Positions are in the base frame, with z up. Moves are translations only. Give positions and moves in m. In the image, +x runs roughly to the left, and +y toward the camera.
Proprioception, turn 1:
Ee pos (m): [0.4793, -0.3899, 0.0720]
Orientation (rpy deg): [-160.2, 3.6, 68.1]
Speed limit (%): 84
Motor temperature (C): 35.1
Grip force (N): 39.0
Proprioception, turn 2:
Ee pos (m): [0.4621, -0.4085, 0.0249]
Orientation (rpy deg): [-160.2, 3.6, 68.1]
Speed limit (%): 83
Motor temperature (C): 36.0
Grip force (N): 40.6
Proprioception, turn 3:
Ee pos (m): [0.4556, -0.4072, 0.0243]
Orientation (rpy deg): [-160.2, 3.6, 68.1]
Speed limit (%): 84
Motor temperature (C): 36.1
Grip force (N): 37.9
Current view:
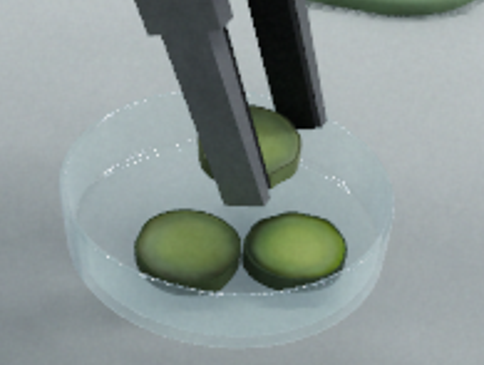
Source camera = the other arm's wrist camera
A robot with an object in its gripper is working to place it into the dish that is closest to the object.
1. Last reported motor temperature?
36.1 C

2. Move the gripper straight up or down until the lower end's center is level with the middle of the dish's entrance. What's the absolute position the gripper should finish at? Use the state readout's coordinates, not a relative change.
[0.4556, -0.4072, 0.0220]

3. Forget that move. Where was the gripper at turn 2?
[0.4621, -0.4085, 0.0249]
